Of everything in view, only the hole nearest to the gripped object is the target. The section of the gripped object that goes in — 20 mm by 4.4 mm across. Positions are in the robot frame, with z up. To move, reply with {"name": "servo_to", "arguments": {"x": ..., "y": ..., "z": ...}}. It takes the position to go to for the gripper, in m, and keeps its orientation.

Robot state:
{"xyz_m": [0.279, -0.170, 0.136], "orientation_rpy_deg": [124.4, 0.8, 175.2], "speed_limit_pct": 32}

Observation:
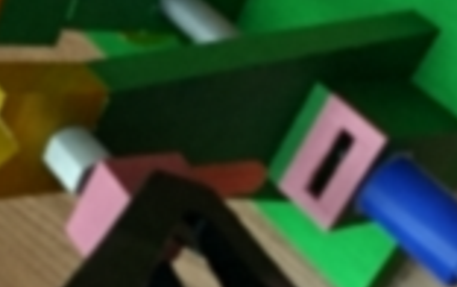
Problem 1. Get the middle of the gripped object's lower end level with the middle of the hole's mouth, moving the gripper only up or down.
{"name": "servo_to", "arguments": {"x": 0.279, "y": -0.170, "z": 0.099}}

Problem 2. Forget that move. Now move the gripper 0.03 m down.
{"name": "servo_to", "arguments": {"x": 0.279, "y": -0.170, "z": 0.106}}
